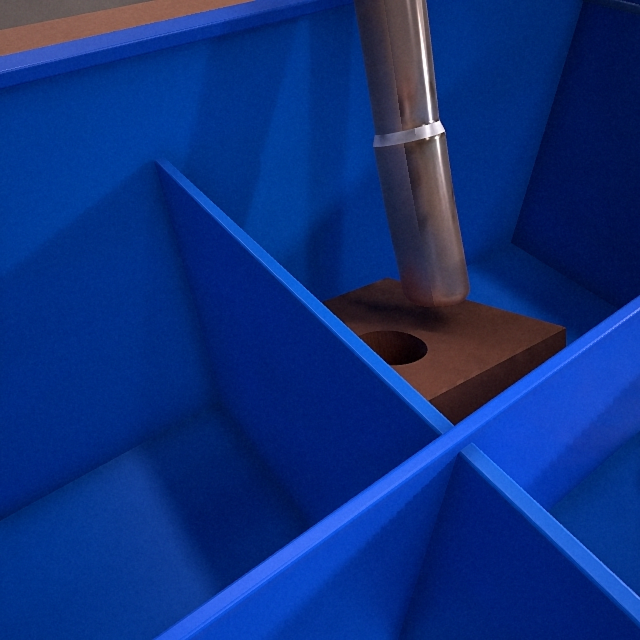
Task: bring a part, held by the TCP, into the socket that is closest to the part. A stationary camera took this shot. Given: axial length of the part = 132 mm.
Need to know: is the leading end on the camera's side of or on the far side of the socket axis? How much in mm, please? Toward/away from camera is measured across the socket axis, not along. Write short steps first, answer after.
Leading end at [436, 297], socket at [387, 346]
Gap along the axis ≈ 7.1 mm
Pushed straight in, it lands at [438, 320]
Its miss has a component of 21.3 px away from the camera
Scale that way ≈ 1.49 px/mm
Offset = 21.3 / 1.49 = 14.3 mm
So: 14.3 mm to the far side

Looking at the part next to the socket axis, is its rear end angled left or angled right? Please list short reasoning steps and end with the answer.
Leading end at [436, 297]
50 mm back along its center line: [406, 113]
If it were straight, that would be at [419, 111]
The difference has a component of 12.7 px left
At about 4.11 px/mm, that's 12.7 / 4.11 = 3.1 mm
Its rear end leans asin(3.1 / 50) = 4° that way, so its leading end points right
So: left

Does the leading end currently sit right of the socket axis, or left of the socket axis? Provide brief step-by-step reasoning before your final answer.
Leading end at [436, 297], socket at [387, 346]
Gap along the axis ≈ 7.1 mm
Pushed straight in, it lands at [438, 320]
Its miss has a component of 53.7 px right
Scale that way ≈ 3.62 px/mm
Offset = 53.7 / 3.62 = 14.8 mm
So: right

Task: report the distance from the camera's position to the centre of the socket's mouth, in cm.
14.2 cm

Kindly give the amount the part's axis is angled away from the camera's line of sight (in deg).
68

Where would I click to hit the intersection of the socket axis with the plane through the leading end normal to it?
[384, 323]
